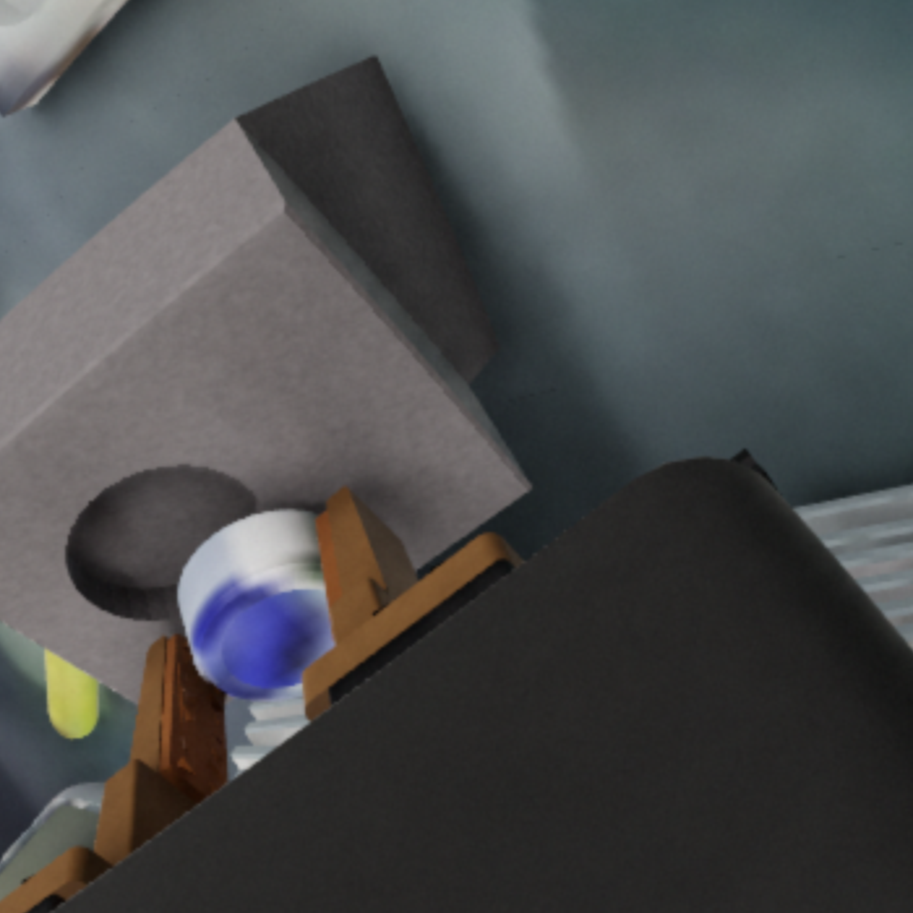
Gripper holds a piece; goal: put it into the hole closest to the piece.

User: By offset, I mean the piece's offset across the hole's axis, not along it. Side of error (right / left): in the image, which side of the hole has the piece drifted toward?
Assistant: Right
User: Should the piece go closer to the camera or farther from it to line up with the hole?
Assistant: Closer
